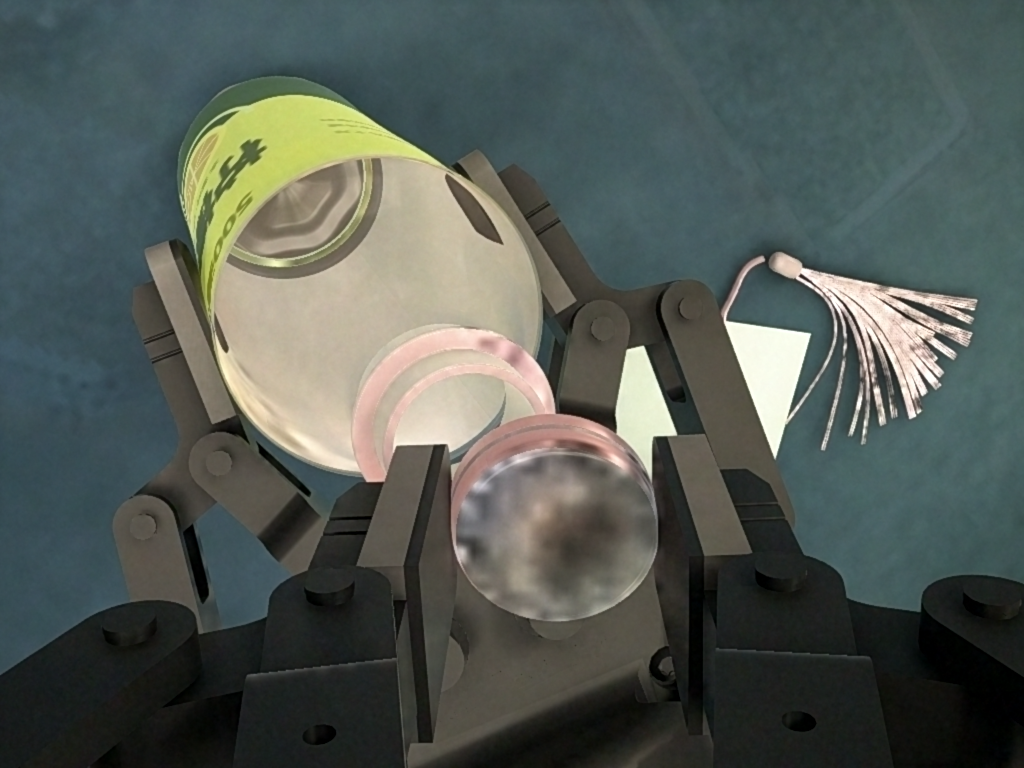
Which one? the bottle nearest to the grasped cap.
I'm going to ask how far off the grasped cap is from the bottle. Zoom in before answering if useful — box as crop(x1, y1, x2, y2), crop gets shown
crop(350, 250, 800, 700)
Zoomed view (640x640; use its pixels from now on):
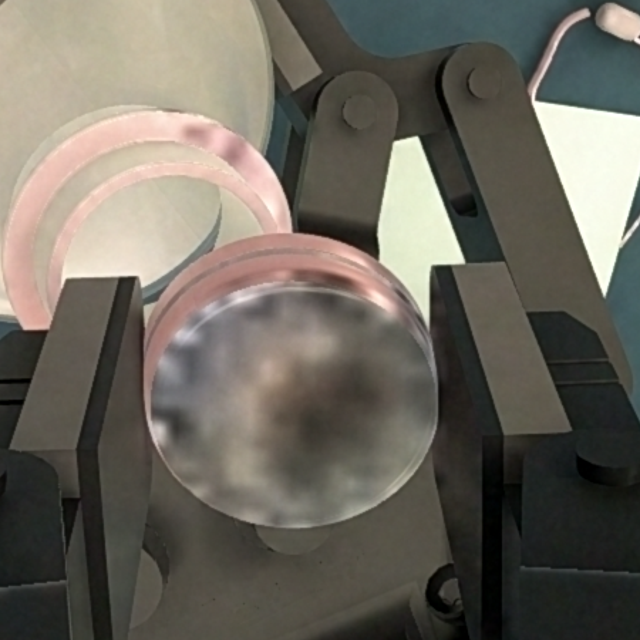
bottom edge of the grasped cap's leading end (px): [284, 487]
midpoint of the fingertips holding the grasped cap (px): [288, 393]
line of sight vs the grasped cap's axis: 29.6 degrees
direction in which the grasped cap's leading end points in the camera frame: [0.02, -0.40, 0.92]
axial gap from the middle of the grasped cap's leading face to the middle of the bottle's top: 12.1 mm
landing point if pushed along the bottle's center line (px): [254, 316]
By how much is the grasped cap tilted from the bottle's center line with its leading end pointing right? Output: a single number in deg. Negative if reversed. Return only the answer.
15.2
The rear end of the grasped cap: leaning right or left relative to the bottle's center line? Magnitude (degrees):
15.2 degrees left
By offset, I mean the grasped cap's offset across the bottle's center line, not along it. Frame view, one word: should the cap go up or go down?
up
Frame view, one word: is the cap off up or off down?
down
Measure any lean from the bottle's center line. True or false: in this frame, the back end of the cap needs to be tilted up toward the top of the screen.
True
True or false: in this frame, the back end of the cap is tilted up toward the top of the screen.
False
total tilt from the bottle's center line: 16.1 degrees
